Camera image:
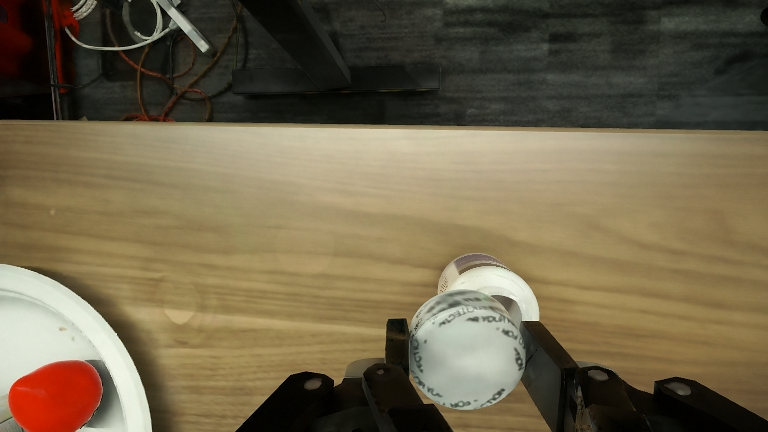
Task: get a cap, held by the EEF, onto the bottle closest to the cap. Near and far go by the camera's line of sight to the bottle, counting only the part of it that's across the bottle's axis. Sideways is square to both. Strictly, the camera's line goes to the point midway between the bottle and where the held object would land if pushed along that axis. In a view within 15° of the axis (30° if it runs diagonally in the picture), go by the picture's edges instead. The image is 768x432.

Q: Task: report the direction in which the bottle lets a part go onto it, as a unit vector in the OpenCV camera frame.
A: [0.09, -0.03, 1.00]
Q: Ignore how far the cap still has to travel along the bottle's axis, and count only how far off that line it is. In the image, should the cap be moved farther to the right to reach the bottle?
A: Yes
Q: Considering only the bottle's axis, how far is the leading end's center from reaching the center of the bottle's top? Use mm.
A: 27.8 mm
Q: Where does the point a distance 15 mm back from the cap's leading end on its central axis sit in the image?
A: (467, 358)
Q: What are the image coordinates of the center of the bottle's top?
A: (496, 327)
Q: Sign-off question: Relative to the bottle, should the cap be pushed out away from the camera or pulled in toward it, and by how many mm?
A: Out away from the camera, 10.7 mm
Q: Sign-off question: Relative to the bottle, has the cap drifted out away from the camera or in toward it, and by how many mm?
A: In toward the camera, 10.7 mm
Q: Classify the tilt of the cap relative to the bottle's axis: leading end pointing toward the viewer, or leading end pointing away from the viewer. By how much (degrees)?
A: toward, 13°
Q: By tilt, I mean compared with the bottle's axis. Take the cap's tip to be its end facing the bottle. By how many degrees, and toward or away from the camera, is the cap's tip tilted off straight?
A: 13 degrees, toward the camera.
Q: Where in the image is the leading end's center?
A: (460, 335)
